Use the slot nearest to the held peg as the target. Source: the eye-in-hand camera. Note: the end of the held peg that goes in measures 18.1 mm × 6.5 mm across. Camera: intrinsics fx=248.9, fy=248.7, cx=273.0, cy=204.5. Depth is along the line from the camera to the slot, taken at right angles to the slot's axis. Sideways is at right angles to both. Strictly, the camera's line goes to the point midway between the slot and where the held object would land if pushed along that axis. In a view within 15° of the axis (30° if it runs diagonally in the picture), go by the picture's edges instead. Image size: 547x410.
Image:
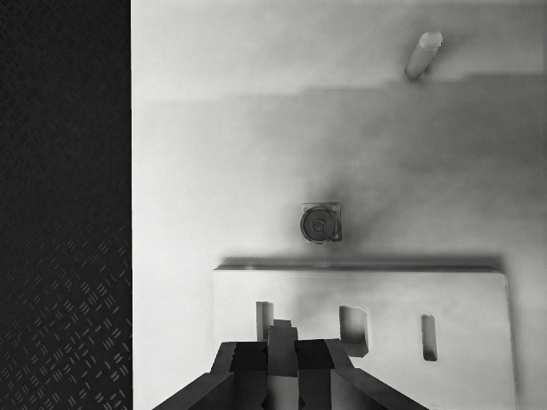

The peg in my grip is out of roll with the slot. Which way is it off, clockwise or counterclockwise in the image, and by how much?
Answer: Clockwise, by 6°.

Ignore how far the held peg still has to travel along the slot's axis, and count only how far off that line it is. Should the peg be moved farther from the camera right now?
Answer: Yes

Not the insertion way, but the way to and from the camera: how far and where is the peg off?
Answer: 4.2 mm too close to the camera

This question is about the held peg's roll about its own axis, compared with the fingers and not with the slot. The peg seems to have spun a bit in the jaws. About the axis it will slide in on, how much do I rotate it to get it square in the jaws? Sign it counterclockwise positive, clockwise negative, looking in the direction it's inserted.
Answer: 6°

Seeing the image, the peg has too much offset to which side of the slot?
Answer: The right

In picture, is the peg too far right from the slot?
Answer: Yes

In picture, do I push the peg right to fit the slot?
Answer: No

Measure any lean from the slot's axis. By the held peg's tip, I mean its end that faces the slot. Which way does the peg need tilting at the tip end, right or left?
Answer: Right

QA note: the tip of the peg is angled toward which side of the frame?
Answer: Left

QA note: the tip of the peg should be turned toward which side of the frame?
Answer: Right
